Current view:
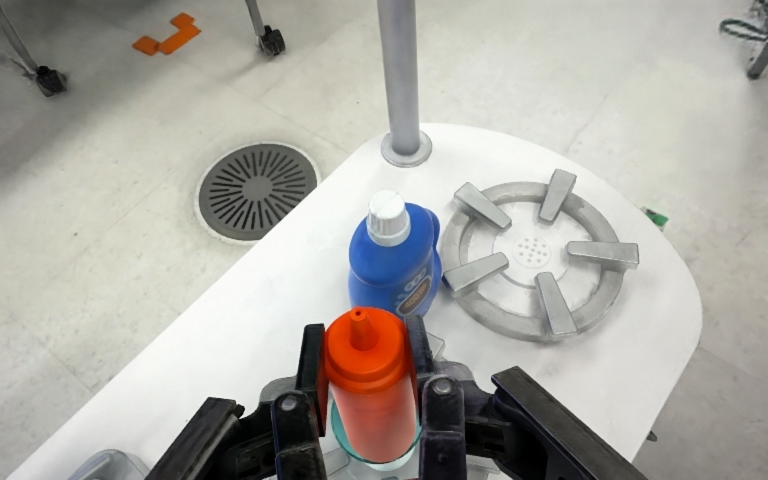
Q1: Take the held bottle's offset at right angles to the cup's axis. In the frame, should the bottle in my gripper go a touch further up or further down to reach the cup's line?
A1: up
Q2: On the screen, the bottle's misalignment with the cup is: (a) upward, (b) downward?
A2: (b) downward
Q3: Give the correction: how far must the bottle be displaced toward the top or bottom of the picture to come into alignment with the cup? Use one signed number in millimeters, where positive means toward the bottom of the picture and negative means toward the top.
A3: -7 mm
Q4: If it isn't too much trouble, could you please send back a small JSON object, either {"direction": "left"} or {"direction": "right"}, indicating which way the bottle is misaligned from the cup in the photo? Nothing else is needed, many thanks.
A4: {"direction": "right"}
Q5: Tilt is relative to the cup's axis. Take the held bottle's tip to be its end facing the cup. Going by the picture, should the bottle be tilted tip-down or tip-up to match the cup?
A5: tip-up
